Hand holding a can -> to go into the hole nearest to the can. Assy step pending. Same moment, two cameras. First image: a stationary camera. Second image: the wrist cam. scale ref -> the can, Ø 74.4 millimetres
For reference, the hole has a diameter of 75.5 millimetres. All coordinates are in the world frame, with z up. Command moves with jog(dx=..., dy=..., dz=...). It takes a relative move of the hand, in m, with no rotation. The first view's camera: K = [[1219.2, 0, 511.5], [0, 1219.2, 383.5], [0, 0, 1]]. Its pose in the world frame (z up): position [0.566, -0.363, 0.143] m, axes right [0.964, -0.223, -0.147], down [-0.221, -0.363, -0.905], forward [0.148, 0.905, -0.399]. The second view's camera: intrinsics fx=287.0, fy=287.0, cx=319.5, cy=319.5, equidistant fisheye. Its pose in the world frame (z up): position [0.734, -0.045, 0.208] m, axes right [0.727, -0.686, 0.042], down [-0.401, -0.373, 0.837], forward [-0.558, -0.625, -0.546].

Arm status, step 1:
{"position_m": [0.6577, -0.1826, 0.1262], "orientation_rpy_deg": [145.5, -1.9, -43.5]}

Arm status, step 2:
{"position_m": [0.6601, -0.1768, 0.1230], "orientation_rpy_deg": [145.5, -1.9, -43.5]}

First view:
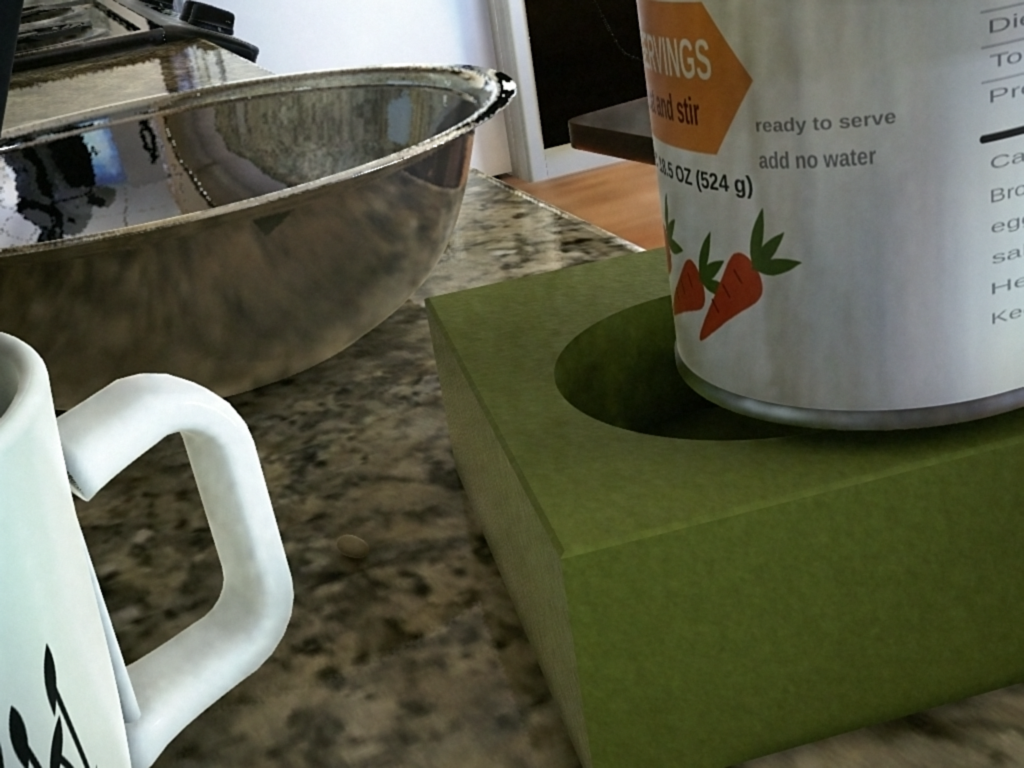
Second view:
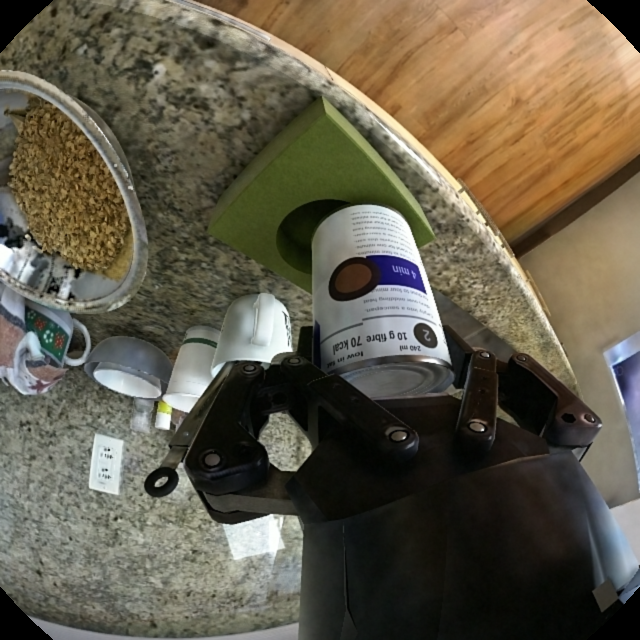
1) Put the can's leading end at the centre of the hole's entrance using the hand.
jog(dx=-0.0193, dy=0.0164, dz=-0.0035)
